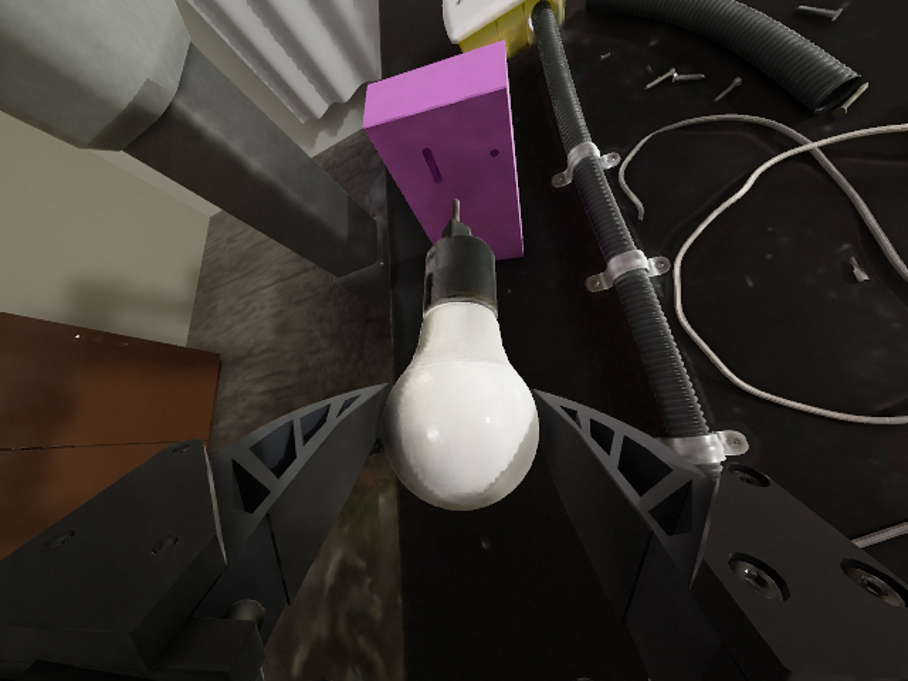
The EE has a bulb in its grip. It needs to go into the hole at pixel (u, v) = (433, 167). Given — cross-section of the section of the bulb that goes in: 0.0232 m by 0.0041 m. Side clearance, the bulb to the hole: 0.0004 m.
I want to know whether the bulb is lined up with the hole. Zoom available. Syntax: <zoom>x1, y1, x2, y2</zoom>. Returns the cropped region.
<zoom>340, 80, 610, 350</zoom>
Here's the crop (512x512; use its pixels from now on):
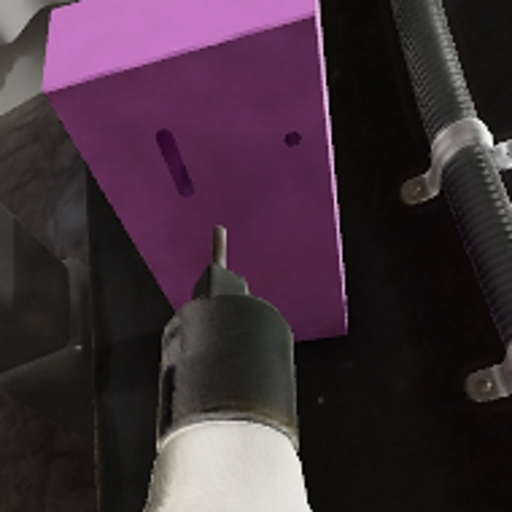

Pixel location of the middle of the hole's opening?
(176, 166)

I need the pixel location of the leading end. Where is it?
(227, 257)

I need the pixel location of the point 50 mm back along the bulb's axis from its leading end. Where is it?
(228, 406)

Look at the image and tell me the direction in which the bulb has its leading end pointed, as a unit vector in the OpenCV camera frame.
[0.01, -0.91, 0.41]

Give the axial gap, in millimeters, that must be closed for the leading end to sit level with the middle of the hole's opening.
26.6 mm

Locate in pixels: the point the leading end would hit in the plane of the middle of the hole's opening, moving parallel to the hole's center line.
(228, 181)

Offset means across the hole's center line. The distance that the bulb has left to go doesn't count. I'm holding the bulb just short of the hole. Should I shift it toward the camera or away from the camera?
I should shift it toward the camera.

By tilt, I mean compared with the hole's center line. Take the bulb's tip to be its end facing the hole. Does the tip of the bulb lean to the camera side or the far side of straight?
It leans to the far side, by 8°.

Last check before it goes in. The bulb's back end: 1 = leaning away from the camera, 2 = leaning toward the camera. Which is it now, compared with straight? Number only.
2

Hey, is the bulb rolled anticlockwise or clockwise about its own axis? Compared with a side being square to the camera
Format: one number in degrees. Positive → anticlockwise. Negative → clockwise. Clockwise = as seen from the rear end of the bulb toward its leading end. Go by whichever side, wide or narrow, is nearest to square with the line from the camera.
14
